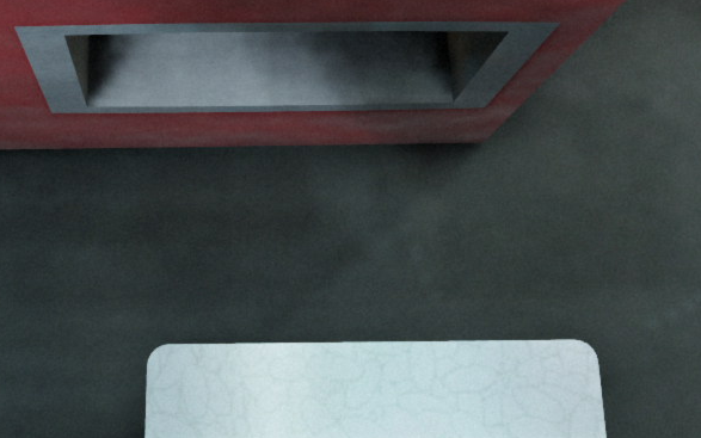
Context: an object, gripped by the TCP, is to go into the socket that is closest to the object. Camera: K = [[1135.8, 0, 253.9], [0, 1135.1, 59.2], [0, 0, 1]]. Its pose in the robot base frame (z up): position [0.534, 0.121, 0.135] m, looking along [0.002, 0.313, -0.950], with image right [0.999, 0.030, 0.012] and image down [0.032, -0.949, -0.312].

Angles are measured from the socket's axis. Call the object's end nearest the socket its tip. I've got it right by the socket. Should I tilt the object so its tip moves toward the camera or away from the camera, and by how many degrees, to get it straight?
Tip toward the camera, 2°
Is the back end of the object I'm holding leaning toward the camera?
Yes.
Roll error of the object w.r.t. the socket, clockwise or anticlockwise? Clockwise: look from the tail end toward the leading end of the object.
anticlockwise
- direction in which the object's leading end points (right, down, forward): [0.00, -0.94, 0.35]
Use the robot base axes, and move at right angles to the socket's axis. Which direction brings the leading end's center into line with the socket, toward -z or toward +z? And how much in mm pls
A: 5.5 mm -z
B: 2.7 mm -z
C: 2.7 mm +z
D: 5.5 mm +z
C
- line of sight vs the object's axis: 84°
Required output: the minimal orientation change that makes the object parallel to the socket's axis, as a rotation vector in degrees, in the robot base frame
[2, 0, 1]
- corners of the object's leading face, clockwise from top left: (147, 343), (595, 338), (548, 363), (177, 366)
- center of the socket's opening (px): (279, 72)
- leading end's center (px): (365, 354)
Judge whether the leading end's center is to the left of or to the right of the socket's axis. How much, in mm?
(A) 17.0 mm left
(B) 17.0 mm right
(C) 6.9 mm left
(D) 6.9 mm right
D
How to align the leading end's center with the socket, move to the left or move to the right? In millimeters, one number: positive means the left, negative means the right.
6.9
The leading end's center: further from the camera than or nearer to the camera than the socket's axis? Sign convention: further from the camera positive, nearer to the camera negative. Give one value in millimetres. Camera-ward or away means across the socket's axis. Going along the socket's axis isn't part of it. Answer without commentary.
3.2
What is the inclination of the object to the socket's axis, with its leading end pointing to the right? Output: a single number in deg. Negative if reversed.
1
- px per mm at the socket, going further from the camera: 3.1
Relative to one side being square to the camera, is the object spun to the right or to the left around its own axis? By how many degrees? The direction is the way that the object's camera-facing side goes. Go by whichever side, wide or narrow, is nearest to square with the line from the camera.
right, 2°
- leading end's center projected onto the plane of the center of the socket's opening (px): (349, 78)
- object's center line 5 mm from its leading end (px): (367, 410)
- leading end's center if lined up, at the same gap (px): (289, 354)
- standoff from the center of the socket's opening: 27.0 mm
